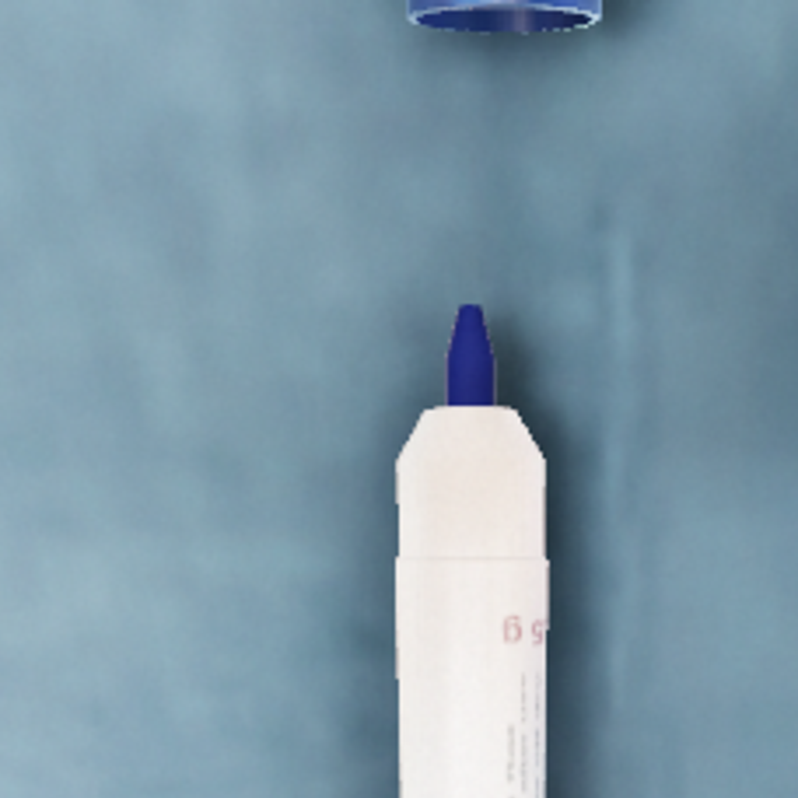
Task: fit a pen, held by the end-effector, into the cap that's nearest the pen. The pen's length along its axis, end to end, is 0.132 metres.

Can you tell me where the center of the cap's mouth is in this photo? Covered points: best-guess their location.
(503, 20)
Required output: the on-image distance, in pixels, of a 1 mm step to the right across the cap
12.9
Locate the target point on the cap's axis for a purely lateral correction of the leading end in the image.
(501, 307)
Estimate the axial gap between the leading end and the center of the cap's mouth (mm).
19
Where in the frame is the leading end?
(469, 306)
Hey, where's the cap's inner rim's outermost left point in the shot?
(414, 20)
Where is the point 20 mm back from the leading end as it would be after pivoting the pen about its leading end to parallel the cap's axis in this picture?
(470, 553)
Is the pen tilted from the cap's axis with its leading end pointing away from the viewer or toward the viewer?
Away
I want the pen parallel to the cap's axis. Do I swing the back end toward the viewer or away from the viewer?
Away
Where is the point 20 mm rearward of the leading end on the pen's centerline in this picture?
(471, 557)
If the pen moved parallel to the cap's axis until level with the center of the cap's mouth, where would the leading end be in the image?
(469, 23)
